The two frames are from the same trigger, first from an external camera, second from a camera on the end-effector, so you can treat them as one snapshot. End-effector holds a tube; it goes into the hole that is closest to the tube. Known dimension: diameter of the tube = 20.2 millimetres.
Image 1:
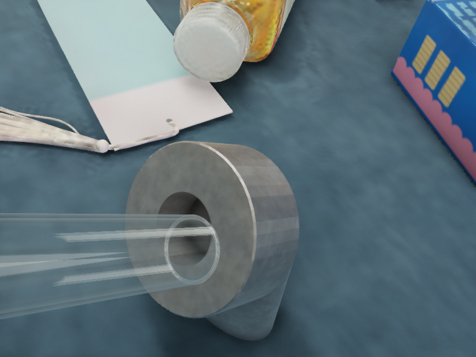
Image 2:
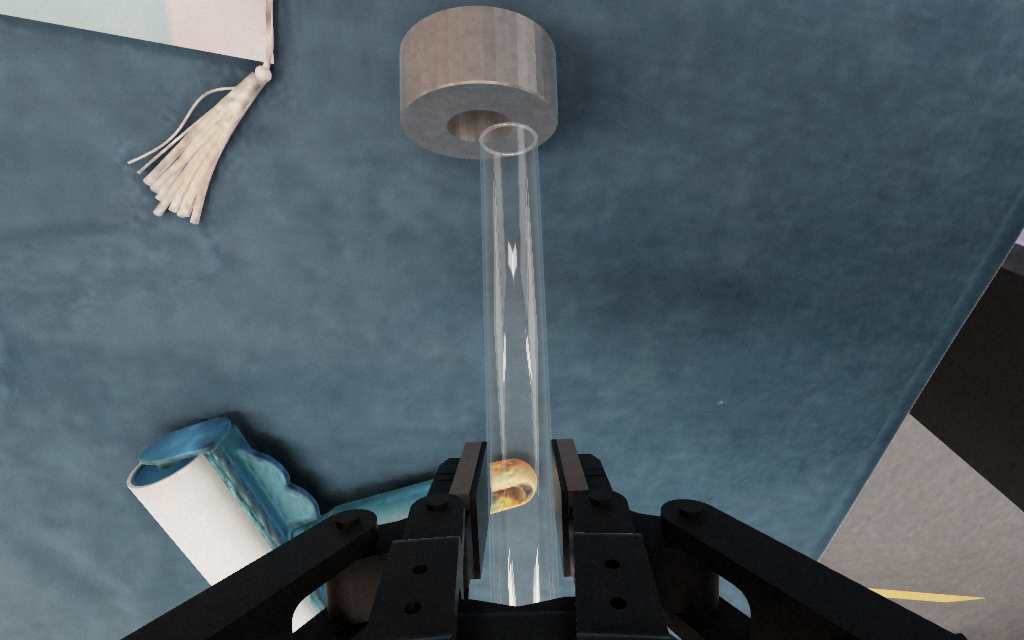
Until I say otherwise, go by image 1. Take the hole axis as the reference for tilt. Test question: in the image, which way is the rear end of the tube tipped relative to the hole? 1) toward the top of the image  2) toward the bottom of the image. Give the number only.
1

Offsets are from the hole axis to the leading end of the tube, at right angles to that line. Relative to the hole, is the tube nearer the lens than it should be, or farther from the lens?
Nearer

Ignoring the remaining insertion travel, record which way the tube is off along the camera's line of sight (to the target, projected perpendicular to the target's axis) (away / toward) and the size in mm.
Toward, 8 mm

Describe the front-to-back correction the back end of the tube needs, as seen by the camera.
Leaning away from the camera

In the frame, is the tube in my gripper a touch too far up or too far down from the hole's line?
down

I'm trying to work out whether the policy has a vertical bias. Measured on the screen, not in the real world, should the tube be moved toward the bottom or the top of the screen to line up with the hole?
Top
